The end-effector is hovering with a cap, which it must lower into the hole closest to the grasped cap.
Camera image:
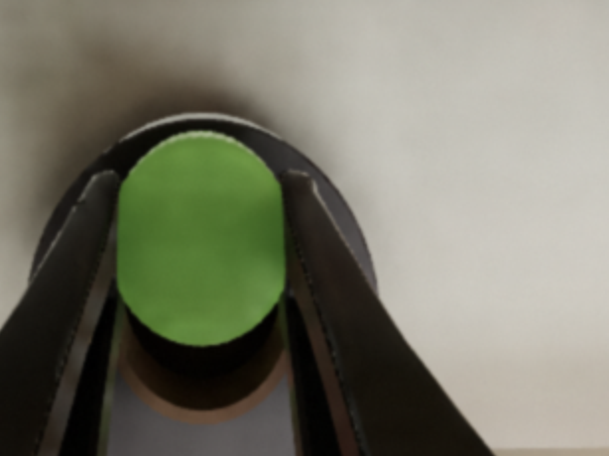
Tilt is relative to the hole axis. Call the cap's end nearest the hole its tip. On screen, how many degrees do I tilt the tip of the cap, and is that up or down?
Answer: 2.6°, up
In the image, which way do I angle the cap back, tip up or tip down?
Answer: Tip up
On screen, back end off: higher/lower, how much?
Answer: Higher, 2.6°
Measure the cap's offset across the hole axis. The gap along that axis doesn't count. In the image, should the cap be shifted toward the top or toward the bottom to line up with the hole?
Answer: Toward the bottom
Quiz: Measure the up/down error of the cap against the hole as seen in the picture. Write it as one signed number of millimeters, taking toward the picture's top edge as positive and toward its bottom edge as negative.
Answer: +16.1 mm
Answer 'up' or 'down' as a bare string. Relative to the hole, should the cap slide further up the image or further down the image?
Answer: down
